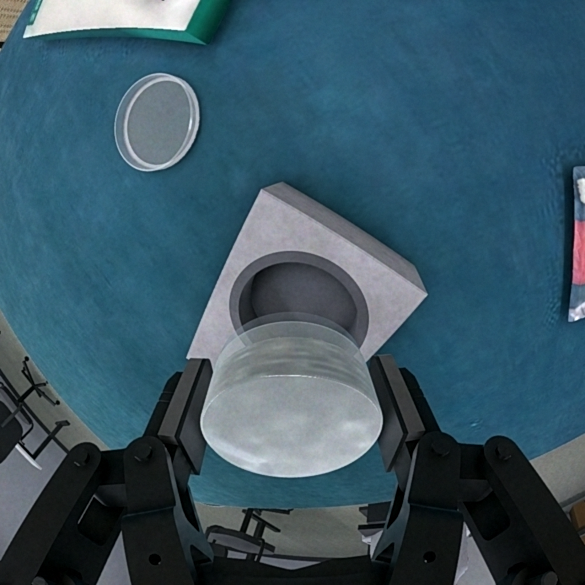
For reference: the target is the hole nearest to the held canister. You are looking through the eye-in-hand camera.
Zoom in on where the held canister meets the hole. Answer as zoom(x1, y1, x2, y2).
zoom(160, 190, 490, 520)
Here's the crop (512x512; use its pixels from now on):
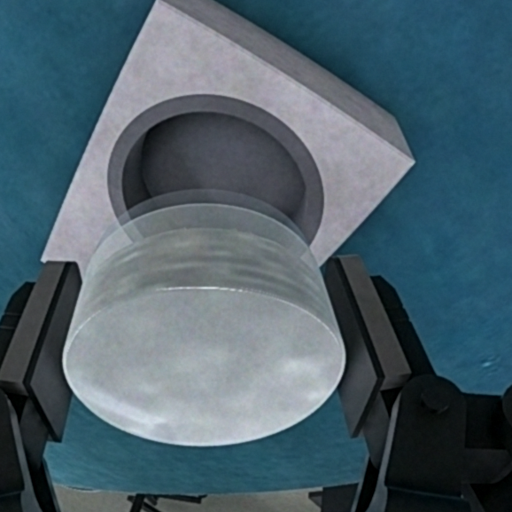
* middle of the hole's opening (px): [211, 201]
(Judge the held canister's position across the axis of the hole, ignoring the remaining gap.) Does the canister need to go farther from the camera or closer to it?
Closer to the camera, by 3.1 mm.
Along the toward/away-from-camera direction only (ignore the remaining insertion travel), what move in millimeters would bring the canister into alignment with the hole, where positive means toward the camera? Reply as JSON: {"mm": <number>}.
{"mm": 3.1}
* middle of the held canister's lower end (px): [202, 284]
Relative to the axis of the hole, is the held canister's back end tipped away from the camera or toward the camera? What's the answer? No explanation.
toward
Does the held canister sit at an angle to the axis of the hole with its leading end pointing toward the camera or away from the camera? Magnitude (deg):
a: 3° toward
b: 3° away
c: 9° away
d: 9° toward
b
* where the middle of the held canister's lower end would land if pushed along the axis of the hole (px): [225, 215]
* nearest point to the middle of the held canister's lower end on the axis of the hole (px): [184, 268]
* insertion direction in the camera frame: [0.21, -0.44, 0.87]
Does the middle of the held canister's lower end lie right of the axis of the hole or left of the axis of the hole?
right
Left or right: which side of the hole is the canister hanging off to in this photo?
right
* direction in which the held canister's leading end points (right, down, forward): [-0.01, -0.45, 0.89]
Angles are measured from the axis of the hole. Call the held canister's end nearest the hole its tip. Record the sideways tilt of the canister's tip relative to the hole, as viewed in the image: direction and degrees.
Left, 13°
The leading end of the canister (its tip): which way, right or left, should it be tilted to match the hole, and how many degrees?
Right, 13°
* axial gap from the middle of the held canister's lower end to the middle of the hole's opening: 31.8 mm
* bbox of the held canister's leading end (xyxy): [92, 189, 313, 353]
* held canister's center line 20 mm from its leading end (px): [203, 346]
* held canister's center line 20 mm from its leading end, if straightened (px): [183, 345]
